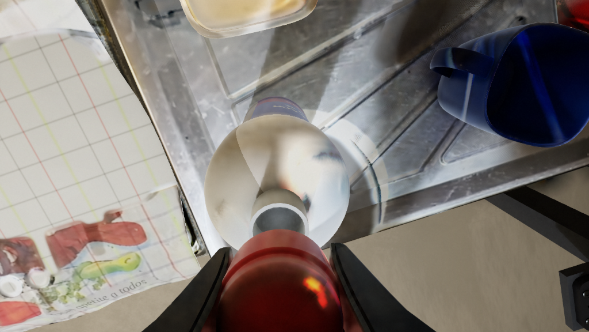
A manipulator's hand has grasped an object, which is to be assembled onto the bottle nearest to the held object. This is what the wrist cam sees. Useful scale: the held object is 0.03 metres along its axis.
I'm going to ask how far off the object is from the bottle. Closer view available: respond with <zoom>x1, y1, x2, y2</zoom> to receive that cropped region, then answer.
<zoom>200, 122, 410, 332</zoom>
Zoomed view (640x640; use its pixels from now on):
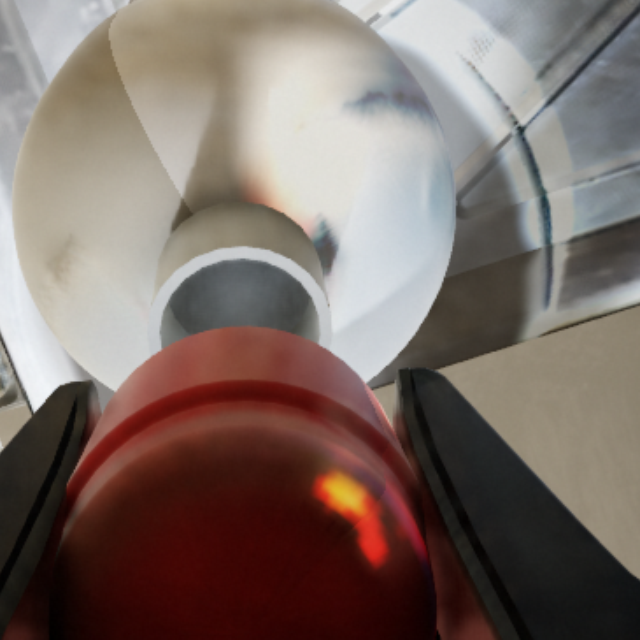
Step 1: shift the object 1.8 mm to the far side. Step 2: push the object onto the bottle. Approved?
No. Swing the object's back end 15.0° to the far side, pivoting on its leading end. Then make that move, and push it straight on.
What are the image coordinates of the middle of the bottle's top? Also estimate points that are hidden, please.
(240, 333)
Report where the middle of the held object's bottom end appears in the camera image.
(244, 476)
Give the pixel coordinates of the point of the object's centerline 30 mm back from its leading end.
(244, 634)
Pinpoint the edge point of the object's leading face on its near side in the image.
(240, 322)
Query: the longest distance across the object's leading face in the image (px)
308 px
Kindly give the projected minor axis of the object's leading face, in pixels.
303 px
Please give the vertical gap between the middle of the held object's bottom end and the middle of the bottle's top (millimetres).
32.7 mm
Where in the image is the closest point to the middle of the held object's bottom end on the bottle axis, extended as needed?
(244, 493)
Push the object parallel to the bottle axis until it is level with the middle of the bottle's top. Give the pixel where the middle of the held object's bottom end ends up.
(240, 319)
